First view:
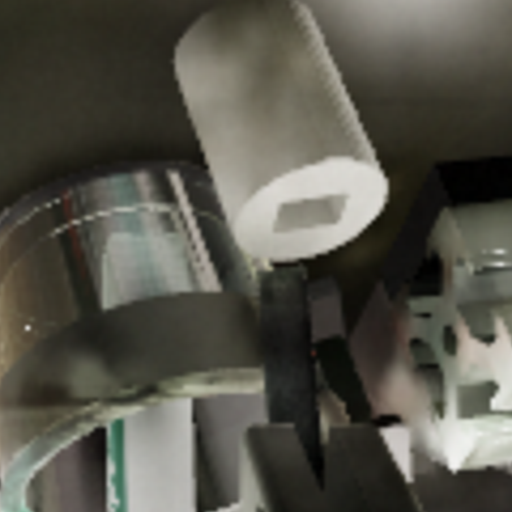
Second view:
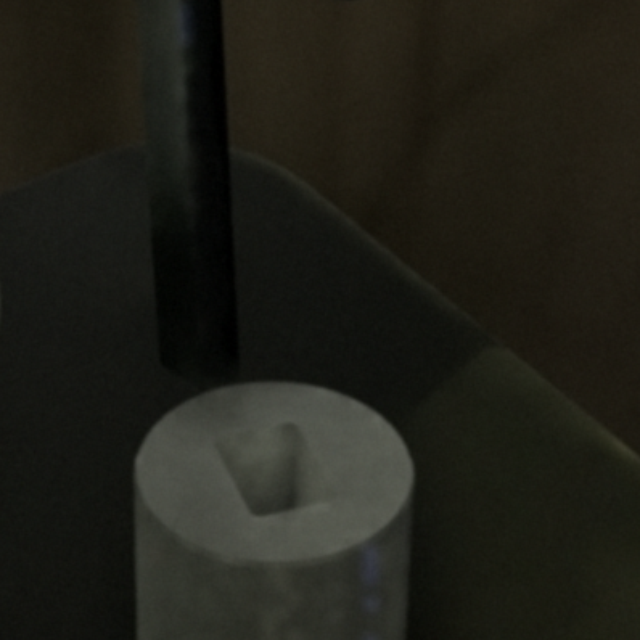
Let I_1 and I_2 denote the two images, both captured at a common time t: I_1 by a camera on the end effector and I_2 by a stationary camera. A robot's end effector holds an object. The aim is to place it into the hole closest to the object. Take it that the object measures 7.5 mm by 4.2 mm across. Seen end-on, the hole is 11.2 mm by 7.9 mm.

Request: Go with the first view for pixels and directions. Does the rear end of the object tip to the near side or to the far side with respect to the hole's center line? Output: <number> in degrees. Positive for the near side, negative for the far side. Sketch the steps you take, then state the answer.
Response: If it were straight, the object would be seen about 59° from end-on
It's seen about 53° from end-on
Its rear end leans 59 - 53 = 6° to the near side, so its leading end points to the far side
=> 6

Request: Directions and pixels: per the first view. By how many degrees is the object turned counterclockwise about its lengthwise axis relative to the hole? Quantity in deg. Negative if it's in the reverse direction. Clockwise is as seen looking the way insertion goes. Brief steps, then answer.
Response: Across its leading end, its midline runs from (257, 276) to (306, 272)
Matched to the hole, that would run from (257, 273) to (305, 275)
So it's rolled about 13° counterclockwise
=> 13

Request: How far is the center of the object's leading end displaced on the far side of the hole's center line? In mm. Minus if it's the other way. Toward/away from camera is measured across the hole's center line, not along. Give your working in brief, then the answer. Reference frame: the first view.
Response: The first view: leading end at (281, 274), hole at (310, 213)
The second view: leading end at (200, 375), hole at (274, 468)
Let g be the gap along the axis, d the offset away from the first view's camera, and s the offset to the right in the first view
s ≈ -7.4 mm
In the first view it looks 7.2 mm out along the axis: 0.83 g + 0.55 d + 0.01 s = 7.2
In the second view it looks 8.1 mm out along the axis: 0.76 g - 0.43 d - 0.49 s = 8.1
Solving: g = 7.2 mm, d = 2.3 mm
=> 2.3

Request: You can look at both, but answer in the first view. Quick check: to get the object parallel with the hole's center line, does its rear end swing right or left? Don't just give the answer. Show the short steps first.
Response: Leading end at (281, 274)
20 mm back along its center line: (290, 383)
If it were straight, that would be at (322, 383)
The difference has a component of 29.3 px left
At about 6.94 px/mm, that's 29.3 / 6.94 = 4.2 mm
Its rear end leans asin(4.2 / 20) = 12° that way, so its leading end points right
=> Right
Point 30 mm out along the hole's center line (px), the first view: (375, 375)
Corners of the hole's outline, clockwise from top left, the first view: (279, 202), (349, 192), (339, 223), (271, 234)
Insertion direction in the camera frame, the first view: [-0.21, -0.81, 0.54]
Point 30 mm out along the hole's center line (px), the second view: (278, 192)
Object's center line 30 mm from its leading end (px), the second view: (181, 49)
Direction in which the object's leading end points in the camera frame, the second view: [0.01, 0.87, 0.48]
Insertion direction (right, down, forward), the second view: [-0.05, 0.74, 0.67]
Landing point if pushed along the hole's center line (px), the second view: (200, 438)
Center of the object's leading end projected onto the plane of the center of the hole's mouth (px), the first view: (268, 237)
